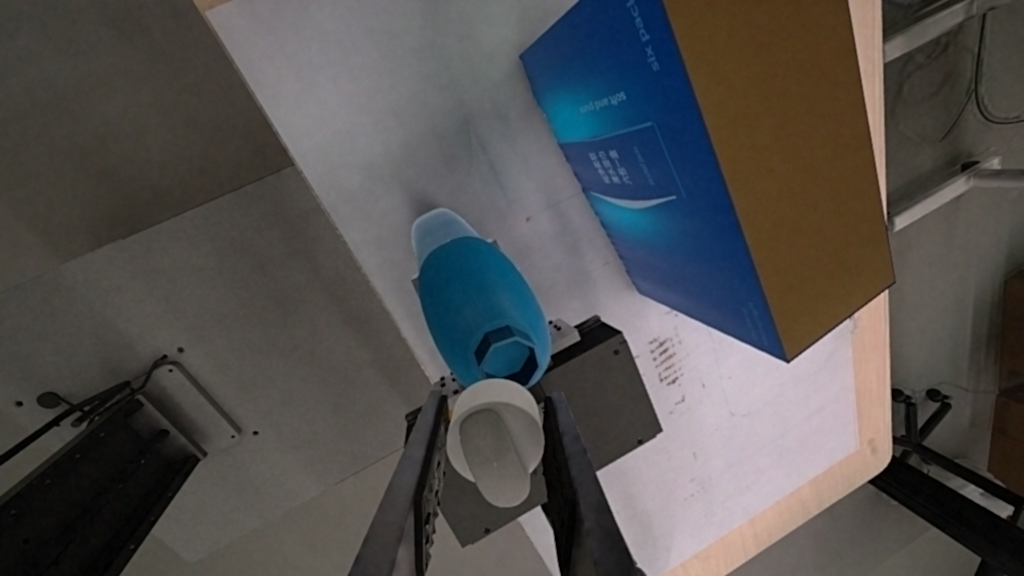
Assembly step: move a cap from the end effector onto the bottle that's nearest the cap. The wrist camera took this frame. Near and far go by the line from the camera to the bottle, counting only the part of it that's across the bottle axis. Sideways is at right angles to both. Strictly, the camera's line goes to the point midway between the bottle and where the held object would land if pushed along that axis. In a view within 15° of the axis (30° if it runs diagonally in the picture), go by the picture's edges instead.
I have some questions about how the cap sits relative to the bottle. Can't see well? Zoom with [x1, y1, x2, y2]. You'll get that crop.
[400, 300, 600, 500]
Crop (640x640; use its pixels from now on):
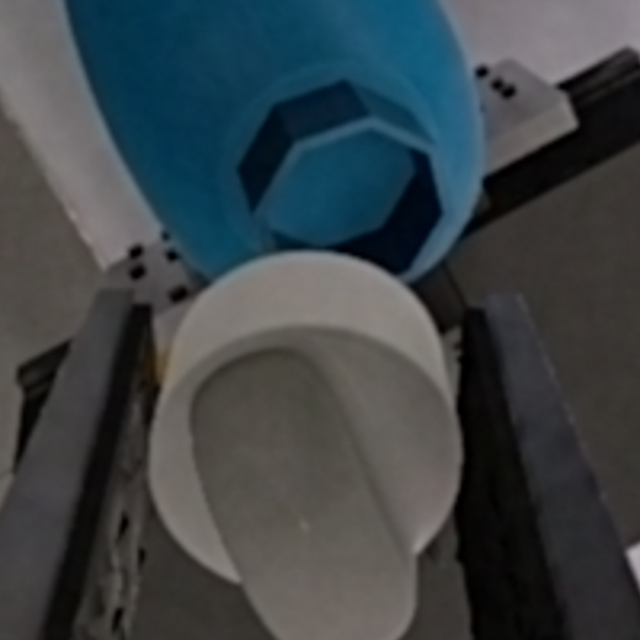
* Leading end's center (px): (306, 374)
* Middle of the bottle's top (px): (357, 213)
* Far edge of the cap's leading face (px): (354, 481)
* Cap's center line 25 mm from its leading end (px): (305, 532)
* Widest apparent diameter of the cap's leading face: 274 px
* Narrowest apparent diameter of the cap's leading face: 236 px
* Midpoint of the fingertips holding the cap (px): (306, 398)
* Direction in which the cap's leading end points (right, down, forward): [-0.04, -0.27, 0.96]
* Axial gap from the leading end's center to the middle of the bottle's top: 15.8 mm
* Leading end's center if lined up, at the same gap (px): (393, 278)
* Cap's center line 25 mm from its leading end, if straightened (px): (365, 530)
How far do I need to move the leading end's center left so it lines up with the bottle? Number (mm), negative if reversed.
-13.6
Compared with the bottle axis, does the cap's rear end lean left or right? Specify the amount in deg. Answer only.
Left, 12 deg
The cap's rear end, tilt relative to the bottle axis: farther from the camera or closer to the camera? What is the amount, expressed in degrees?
Closer, 6 deg
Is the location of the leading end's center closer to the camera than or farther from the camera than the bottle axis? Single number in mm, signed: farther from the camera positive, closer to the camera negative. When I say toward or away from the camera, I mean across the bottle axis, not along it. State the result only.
6.4
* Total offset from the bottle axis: 15.0 mm
